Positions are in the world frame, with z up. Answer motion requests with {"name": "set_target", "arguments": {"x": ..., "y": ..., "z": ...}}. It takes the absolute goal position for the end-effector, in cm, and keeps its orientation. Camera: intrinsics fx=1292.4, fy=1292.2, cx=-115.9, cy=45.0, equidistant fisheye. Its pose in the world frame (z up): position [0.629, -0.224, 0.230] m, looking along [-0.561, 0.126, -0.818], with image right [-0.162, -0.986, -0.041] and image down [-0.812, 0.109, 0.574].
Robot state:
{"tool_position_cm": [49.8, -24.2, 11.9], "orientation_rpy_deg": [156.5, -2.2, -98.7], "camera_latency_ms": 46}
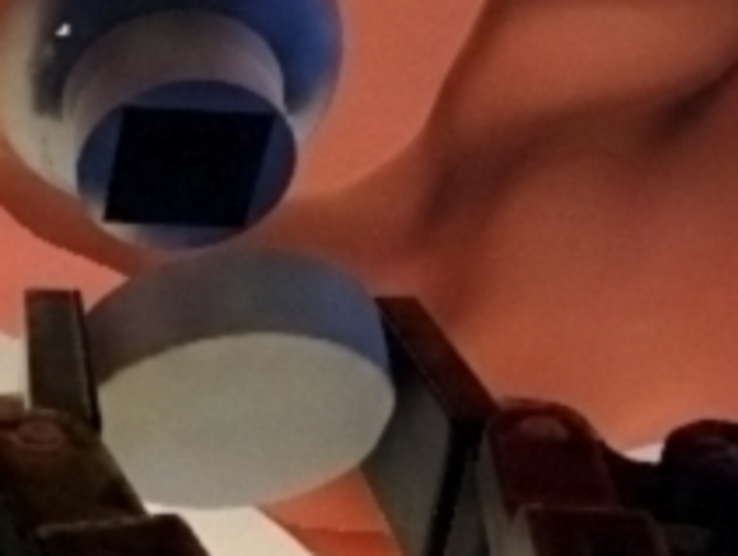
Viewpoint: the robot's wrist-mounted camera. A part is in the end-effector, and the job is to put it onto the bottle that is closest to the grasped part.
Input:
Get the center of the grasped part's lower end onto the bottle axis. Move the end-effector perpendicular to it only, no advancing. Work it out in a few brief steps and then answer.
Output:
Now at [49.8, -24.2, 11.9]
Move by [0.6, 0.1, 0.0]
x: 49.8 + 0.6 = 50.4
y: -24.2 + 0.1 = -24.1
z: 11.9 + 0.0 = 11.9
Answer: {"name": "set_target", "arguments": {"x": 50.4, "y": -24.1, "z": 11.9}}
